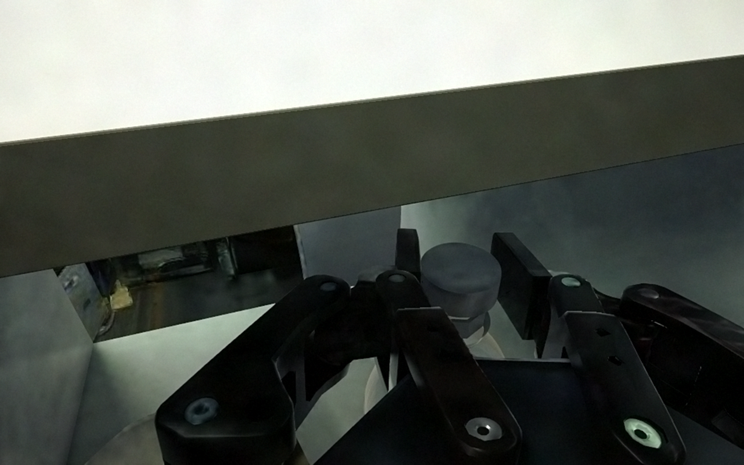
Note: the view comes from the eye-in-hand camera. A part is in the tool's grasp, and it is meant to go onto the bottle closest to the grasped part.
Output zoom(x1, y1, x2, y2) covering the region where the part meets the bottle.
zoom(390, 190, 530, 330)
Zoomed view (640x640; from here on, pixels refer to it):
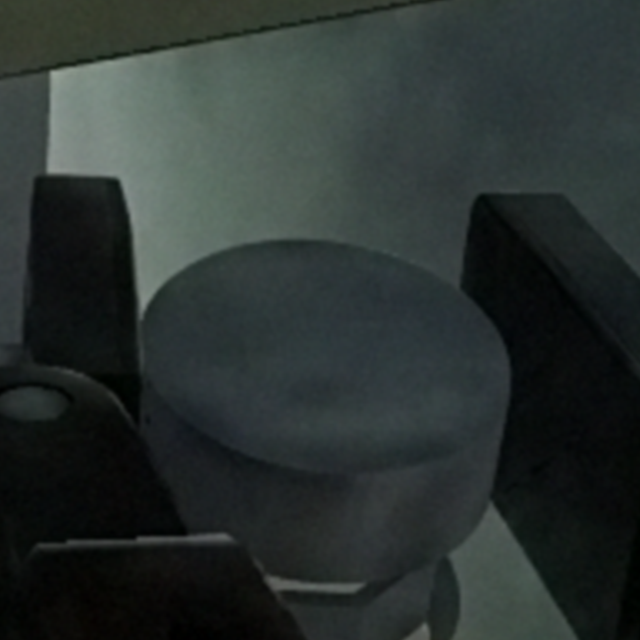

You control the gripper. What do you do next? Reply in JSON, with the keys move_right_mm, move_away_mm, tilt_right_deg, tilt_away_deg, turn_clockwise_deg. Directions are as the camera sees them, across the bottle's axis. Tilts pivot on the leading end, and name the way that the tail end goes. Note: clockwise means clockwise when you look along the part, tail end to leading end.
{"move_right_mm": -0.7, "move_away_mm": -4.1, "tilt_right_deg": 0, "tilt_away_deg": 0, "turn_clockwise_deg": 0}

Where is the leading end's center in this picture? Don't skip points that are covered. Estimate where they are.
[307, 456]

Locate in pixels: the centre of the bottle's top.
[292, 503]

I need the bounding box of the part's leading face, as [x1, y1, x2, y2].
[127, 343, 490, 586]

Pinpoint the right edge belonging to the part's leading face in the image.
[491, 484]

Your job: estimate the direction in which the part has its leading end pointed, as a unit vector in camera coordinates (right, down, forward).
[0.01, 0.82, 0.58]

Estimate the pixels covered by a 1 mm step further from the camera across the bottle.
9.0

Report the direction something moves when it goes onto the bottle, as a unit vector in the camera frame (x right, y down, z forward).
[0.01, 0.82, 0.58]

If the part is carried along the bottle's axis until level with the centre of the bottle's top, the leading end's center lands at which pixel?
[306, 468]

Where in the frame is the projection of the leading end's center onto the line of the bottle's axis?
[293, 491]
